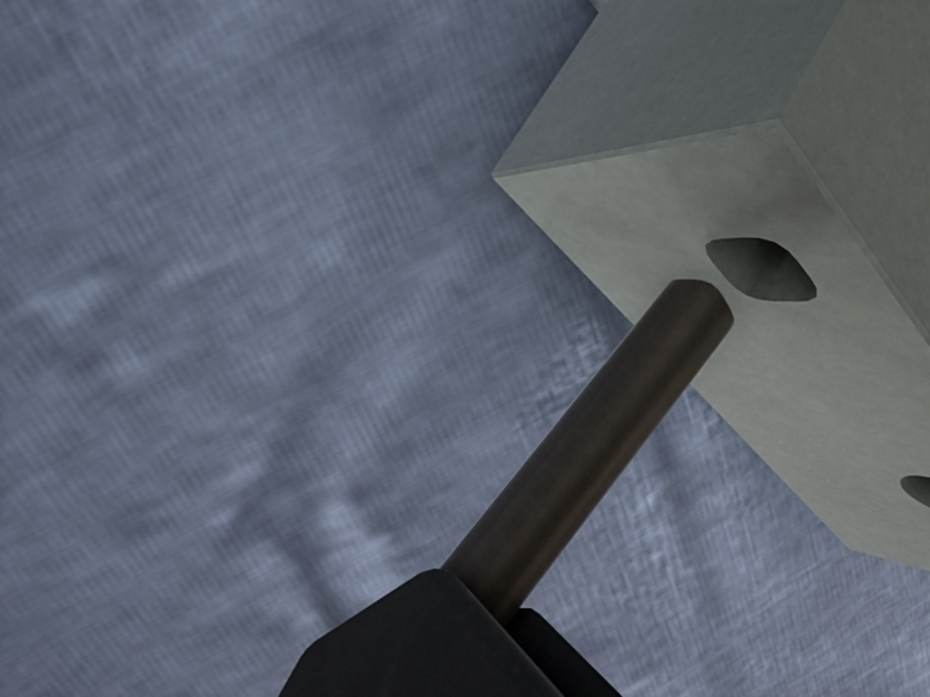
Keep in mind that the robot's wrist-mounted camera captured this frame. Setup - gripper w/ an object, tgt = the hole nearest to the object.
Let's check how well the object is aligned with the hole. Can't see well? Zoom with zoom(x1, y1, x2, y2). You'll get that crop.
zoom(470, 80, 930, 540)
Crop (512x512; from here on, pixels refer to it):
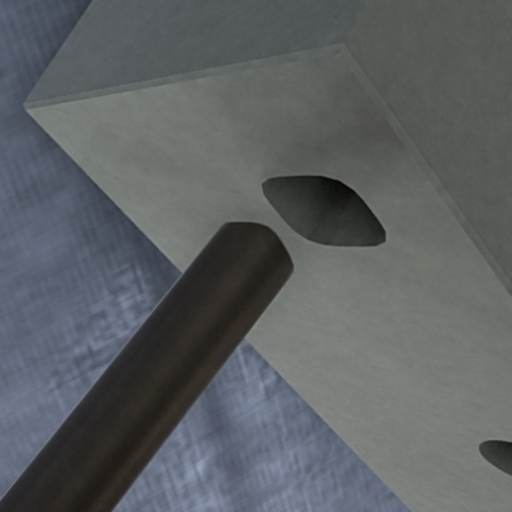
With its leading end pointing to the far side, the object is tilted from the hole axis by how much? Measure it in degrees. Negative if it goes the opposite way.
5
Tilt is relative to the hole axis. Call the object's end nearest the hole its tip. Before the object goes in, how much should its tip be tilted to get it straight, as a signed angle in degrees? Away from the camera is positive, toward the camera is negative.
-5°
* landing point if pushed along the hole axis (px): (288, 194)
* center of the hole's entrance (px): (322, 212)
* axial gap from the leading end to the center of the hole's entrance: 0.0054 m
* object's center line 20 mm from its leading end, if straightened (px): (152, 440)
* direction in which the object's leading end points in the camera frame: [0.63, -0.71, 0.32]
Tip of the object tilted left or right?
Right
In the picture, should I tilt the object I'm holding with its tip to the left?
Yes
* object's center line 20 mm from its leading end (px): (125, 416)
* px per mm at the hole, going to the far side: 5.8
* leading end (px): (261, 243)
